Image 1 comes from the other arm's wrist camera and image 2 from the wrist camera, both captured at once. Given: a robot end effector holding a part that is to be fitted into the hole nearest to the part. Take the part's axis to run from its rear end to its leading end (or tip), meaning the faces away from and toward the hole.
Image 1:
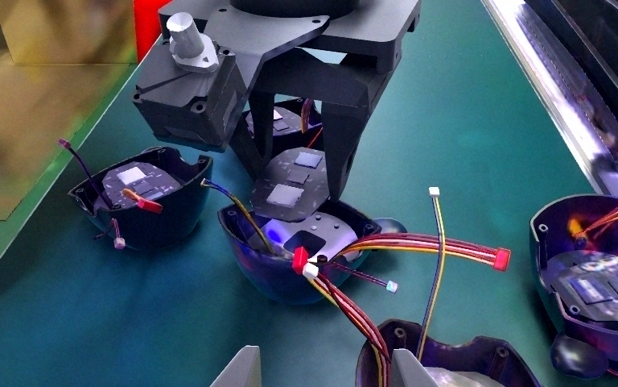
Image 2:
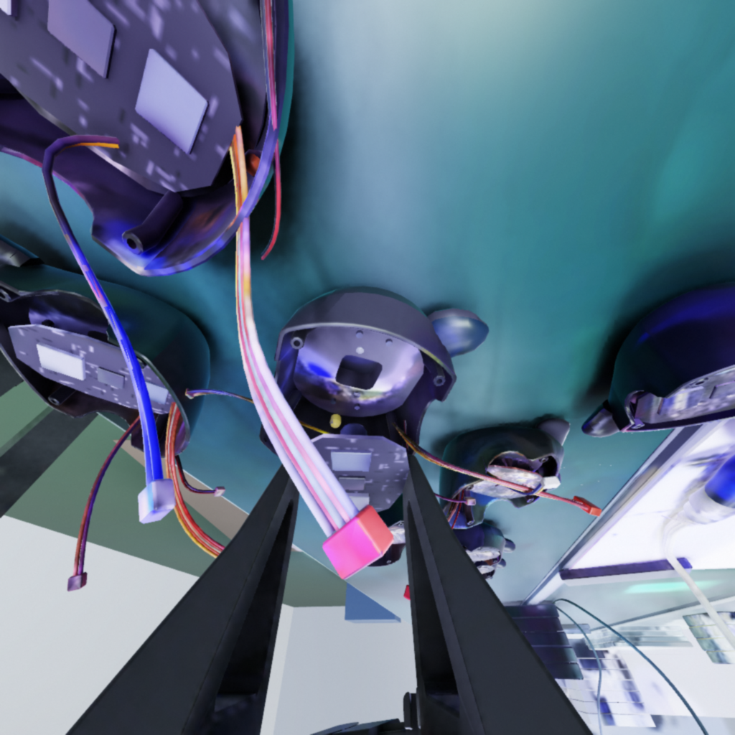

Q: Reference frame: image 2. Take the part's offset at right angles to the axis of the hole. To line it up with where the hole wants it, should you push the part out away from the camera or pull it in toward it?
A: Pull in

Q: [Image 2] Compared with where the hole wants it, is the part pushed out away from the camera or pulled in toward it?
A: Pushed out

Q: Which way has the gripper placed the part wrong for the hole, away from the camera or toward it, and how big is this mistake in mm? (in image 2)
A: Away from the camera, 9.0 mm.
